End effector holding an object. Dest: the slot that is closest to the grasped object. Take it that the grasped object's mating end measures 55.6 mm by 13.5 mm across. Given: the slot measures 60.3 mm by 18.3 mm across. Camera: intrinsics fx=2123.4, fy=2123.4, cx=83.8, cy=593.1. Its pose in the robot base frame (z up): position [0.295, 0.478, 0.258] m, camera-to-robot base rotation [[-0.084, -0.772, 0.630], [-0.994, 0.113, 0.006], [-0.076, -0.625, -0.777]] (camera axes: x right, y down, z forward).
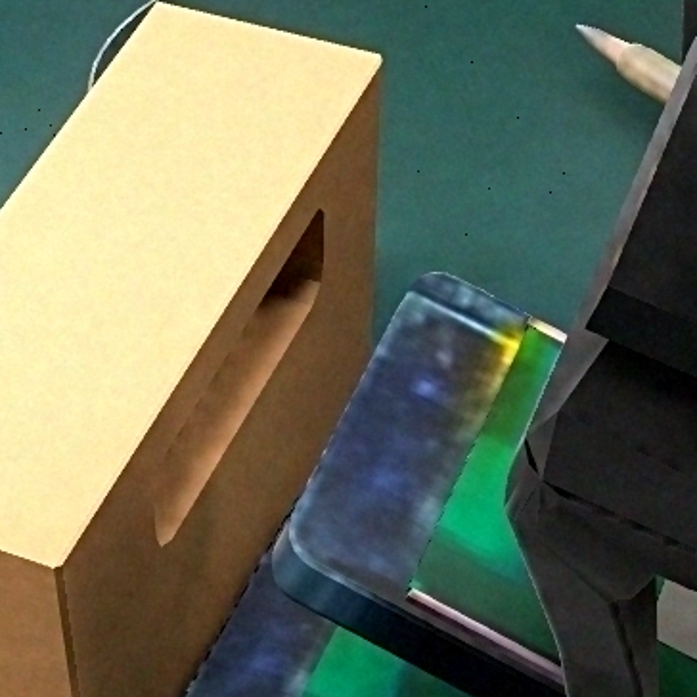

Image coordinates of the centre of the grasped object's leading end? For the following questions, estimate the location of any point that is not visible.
(342, 416)

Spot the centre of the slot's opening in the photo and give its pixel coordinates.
(243, 375)

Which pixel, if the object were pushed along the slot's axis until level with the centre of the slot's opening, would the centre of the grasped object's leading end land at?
(202, 374)

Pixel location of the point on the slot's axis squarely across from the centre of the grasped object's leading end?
(376, 414)

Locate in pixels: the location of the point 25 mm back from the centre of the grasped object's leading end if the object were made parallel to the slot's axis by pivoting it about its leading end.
(519, 470)

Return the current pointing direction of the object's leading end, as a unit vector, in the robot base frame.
[0.47, 0.82, 0.33]

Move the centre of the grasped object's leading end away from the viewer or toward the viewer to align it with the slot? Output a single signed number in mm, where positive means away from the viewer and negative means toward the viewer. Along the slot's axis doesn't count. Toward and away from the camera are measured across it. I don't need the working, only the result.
+18

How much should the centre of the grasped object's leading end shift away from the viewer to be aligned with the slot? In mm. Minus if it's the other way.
+18

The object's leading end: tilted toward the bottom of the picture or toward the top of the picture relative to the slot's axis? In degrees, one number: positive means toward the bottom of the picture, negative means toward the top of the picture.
-11

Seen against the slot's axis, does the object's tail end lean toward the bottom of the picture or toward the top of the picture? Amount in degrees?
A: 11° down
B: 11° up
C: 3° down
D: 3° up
A

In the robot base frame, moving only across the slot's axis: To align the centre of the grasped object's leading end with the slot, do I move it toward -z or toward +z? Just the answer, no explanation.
-z

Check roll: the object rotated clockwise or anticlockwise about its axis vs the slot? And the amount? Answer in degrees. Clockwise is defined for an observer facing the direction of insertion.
1° anticlockwise

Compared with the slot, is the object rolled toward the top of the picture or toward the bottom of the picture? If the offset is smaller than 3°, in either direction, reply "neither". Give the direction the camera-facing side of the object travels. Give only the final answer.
neither

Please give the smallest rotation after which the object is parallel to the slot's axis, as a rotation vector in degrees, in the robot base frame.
[-16, 10, -2]

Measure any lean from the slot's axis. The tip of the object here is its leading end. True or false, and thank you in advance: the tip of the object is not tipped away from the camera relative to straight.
True

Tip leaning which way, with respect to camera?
Toward the camera.
